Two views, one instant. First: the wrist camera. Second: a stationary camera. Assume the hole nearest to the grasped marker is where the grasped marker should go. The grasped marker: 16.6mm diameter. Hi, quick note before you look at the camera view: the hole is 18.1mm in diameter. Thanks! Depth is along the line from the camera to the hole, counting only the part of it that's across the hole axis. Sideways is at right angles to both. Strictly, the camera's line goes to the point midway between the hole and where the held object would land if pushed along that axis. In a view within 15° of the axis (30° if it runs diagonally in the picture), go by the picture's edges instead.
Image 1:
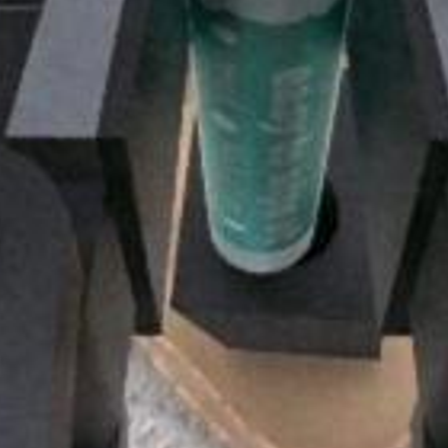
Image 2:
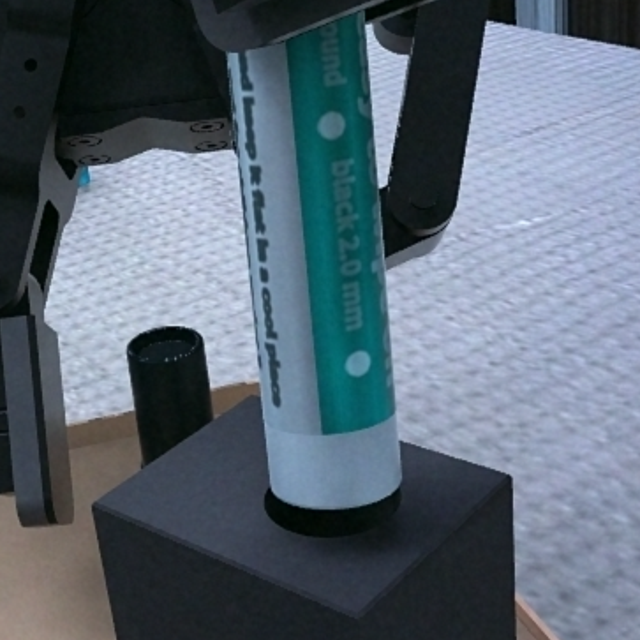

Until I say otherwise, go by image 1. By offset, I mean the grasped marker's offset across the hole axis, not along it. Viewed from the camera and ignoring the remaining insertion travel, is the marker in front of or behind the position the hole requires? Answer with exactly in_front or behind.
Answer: in_front
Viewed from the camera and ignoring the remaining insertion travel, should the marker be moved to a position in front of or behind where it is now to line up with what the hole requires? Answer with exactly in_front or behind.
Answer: behind
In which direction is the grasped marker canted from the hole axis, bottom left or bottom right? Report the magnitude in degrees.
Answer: 10.2° left
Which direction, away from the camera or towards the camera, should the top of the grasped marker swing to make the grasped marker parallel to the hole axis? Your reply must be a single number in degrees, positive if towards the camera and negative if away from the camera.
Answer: 1.7
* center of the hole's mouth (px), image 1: [285, 214]
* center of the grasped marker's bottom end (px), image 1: [262, 224]
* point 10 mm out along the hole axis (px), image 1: [278, 196]
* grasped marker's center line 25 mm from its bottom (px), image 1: [264, 155]
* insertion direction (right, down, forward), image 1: [0.15, 0.31, 0.94]
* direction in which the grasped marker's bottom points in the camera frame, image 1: [0.00, 0.41, 0.91]
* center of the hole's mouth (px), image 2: [331, 497]
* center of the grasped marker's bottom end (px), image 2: [336, 484]
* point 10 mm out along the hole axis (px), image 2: [325, 432]
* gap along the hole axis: 4.9 mm
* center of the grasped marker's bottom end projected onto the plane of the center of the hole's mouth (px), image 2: [339, 516]
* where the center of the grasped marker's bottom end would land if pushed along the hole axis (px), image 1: [266, 232]
